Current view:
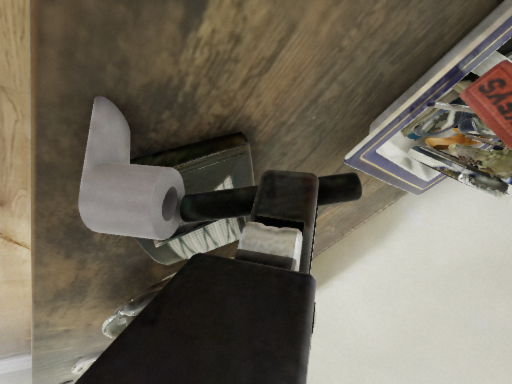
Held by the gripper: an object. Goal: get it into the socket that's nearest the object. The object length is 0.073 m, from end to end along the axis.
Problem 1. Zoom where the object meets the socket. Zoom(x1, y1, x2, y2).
zoom(120, 110, 290, 280)
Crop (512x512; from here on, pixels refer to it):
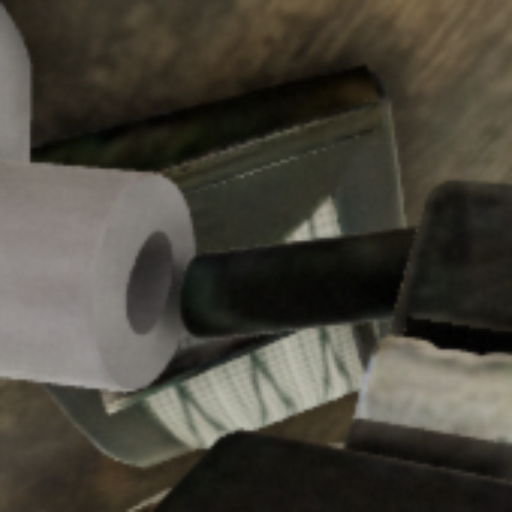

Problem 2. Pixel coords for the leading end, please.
[190, 298]

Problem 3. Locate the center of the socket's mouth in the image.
[151, 282]

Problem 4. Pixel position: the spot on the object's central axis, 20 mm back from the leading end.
[326, 280]

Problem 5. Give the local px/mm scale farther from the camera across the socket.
3.5

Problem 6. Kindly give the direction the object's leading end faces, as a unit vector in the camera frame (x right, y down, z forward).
[-0.98, 0.13, 0.15]

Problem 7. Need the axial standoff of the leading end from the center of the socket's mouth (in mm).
2

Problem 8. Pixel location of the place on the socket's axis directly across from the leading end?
[164, 283]

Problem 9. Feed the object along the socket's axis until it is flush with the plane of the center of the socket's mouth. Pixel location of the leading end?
[178, 296]

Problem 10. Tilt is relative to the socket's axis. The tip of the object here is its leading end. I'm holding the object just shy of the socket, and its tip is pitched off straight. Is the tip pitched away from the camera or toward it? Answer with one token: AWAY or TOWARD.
AWAY

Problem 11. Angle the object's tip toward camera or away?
toward

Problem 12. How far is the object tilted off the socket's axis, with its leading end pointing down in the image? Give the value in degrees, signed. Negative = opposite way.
13

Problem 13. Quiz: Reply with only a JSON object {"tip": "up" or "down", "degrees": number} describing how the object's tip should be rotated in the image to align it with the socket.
{"tip": "up", "degrees": 13}

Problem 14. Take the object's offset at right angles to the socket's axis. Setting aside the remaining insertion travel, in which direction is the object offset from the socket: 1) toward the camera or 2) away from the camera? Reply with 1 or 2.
2
